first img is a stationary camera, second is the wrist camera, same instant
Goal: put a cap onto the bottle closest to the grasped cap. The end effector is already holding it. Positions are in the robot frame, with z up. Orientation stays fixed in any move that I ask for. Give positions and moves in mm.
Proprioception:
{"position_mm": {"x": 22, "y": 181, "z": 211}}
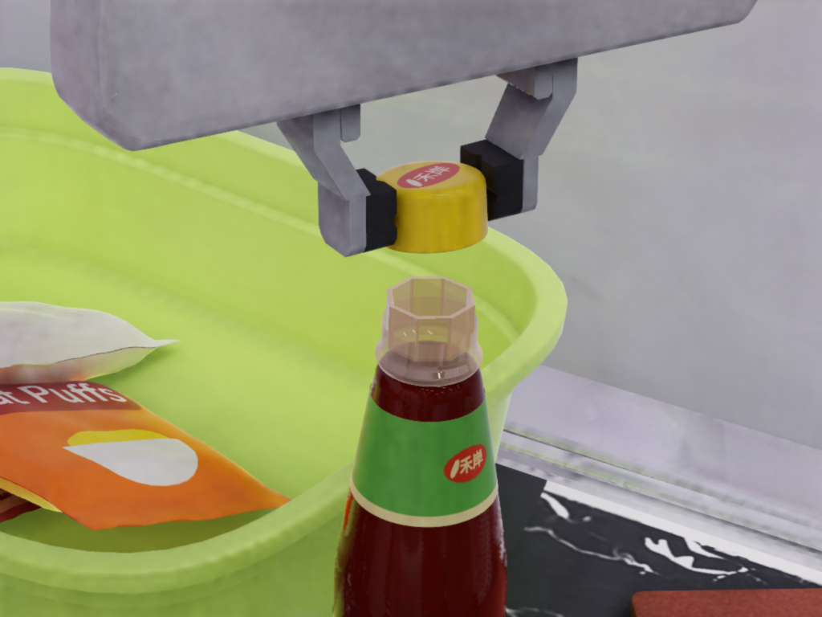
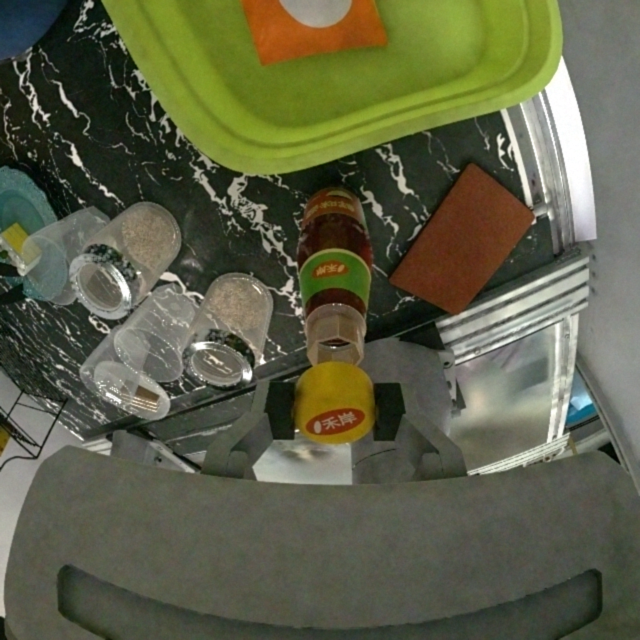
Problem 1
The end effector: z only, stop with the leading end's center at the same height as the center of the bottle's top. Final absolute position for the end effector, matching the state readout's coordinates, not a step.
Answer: {"x": 22, "y": 181, "z": 191}
